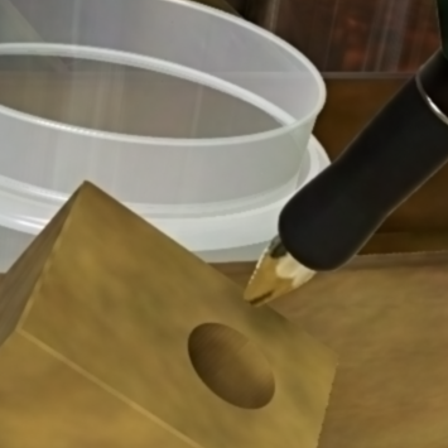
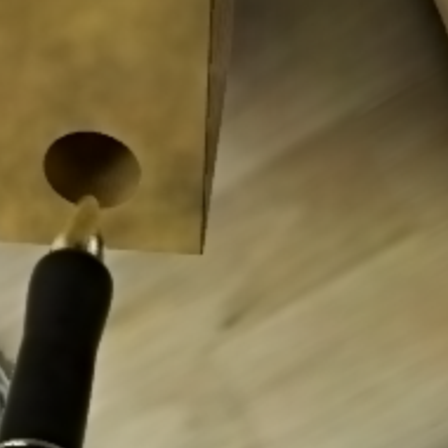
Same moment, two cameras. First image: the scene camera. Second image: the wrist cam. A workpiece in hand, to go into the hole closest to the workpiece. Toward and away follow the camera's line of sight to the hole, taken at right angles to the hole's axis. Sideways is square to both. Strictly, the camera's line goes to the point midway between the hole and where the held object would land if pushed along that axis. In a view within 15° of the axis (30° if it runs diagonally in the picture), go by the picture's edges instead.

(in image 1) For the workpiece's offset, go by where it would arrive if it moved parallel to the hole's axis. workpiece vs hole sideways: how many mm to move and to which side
4.9 mm, right

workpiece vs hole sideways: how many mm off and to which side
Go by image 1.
4.9 mm, left
